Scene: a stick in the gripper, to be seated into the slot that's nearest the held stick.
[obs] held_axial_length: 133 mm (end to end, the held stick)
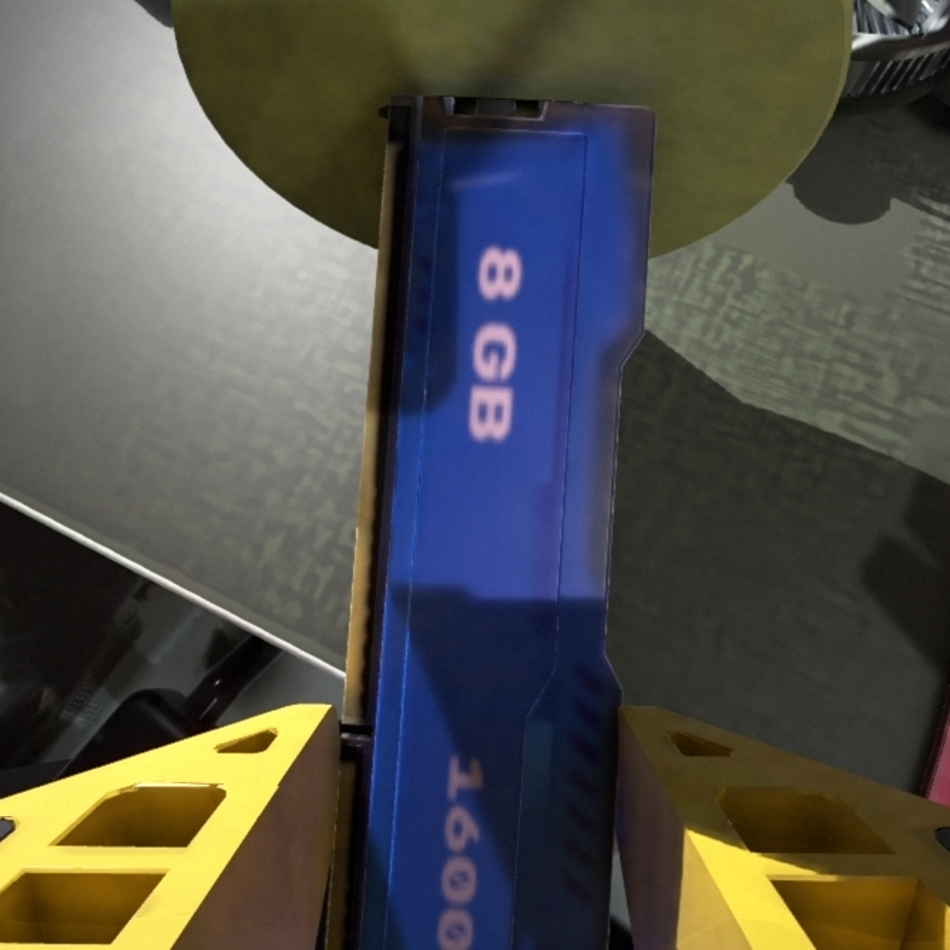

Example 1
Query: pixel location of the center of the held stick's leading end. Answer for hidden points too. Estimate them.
(519, 103)
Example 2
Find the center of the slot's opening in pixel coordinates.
(501, 118)
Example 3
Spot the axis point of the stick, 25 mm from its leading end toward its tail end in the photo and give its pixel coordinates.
(506, 299)
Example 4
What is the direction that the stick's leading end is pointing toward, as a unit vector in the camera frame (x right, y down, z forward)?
[0.07, -1.00, 0.05]
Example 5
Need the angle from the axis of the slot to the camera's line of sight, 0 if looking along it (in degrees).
49°
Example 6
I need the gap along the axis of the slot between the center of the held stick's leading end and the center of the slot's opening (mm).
2.5 mm
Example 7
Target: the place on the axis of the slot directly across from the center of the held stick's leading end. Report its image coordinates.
(499, 133)
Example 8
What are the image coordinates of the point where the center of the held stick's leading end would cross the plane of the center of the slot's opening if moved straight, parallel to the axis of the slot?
(521, 87)
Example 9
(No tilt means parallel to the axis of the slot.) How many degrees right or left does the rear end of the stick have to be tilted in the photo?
2° left.
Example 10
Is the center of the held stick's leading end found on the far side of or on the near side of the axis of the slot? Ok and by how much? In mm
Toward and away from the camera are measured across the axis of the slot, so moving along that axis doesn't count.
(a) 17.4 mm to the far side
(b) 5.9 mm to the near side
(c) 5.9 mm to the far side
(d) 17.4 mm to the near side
b
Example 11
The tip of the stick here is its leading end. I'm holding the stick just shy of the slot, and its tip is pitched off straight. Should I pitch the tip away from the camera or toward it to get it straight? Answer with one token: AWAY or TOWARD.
AWAY
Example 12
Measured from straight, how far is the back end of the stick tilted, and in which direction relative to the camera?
18°, away from the camera
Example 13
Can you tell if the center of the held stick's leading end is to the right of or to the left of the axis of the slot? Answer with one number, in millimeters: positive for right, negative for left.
+2.2
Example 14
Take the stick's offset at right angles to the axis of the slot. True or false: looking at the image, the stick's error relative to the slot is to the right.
True
